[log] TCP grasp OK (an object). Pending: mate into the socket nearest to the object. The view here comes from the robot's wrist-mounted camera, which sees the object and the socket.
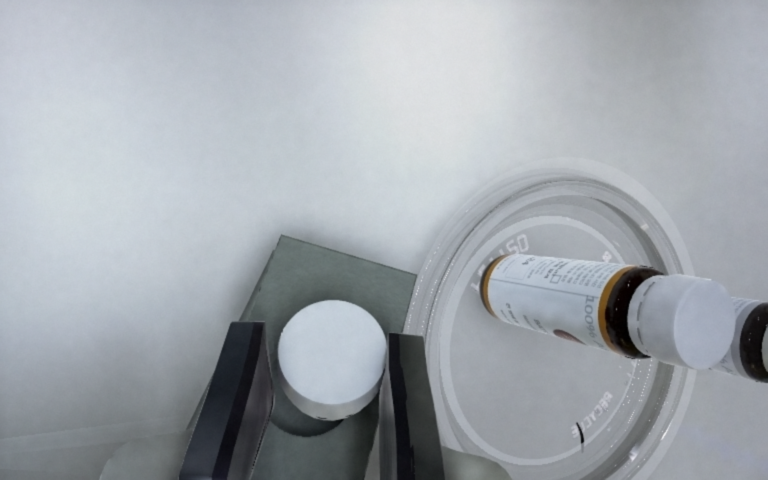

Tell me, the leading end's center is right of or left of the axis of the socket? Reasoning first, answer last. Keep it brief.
Leading end at [331, 371], socket at [308, 384]
Gap along the axis ≈ 15.5 mm
Pushed straight in, it lands at [328, 384]
Its miss has a component of 20.4 px right
Scale that way ≈ 4.25 px/mm
Offset = 20.4 / 4.25 = 4.8 mm
Answer: right
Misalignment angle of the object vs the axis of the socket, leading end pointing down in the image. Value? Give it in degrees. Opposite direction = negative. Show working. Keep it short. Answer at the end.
Leading end at [331, 371]
10 mm back along its center line: [332, 355]
If it were straight, that would be at [333, 360]
The difference has a component of 5.2 px up in the image
At about 5.06 px/mm, that's 5.2 / 5.06 = 1.0 mm
Its rear end leans asin(1.0 / 10) = 6° that way, so its leading end points down in the image
Answer: 6
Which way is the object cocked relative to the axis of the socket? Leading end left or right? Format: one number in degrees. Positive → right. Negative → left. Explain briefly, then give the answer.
Leading end at [331, 371]
10 mm back along its center line: [332, 355]
If it were straight, that would be at [333, 360]
The difference has a component of 0.6 px left
At about 5.09 px/mm, that's 0.6 / 5.09 = 0.1 mm
Its rear end leans asin(0.1 / 10) = 1° that way, so its leading end points right
Answer: 1
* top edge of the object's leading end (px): [333, 325]
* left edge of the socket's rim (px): [258, 383]
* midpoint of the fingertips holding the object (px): [330, 365]
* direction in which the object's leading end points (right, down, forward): [-0.11, 0.51, 0.85]
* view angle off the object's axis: 18°
